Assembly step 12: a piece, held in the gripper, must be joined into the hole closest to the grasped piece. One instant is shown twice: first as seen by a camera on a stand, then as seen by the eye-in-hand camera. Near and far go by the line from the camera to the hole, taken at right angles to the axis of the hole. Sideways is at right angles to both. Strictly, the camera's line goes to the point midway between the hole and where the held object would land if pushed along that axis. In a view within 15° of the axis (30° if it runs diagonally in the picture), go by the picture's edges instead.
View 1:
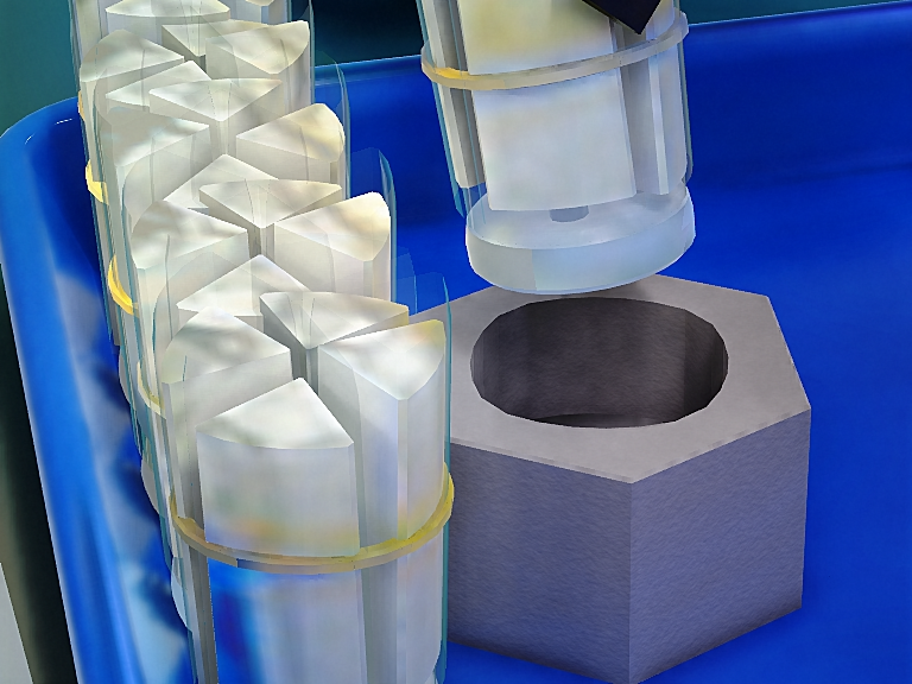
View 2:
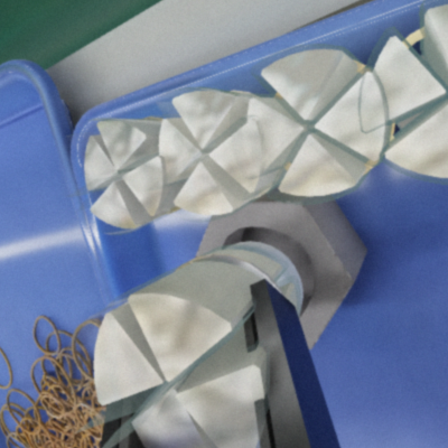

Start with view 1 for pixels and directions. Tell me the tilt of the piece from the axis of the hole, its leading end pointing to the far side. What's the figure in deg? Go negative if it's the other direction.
-7
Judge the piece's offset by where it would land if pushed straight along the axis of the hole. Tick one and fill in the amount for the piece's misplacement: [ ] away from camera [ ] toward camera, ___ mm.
Away from camera, 3 mm
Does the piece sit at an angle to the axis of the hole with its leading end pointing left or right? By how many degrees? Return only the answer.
right, 8 degrees
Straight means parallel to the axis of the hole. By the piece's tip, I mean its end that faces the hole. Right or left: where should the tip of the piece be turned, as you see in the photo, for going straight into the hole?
left
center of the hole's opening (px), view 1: [599, 360]
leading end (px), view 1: [583, 252]
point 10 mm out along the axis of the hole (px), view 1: [599, 306]
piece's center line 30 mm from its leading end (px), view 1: [558, 75]
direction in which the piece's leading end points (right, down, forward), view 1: [0.15, 0.91, 0.38]
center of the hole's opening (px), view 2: [263, 275]
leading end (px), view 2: [253, 288]
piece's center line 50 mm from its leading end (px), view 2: [203, 347]
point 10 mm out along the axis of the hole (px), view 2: [254, 285]
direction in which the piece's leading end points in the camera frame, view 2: [0.34, -0.13, 0.93]
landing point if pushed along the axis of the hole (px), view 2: [270, 271]
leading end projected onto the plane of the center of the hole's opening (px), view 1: [583, 350]
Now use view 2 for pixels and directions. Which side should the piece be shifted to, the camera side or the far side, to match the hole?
The far side, 4 mm.
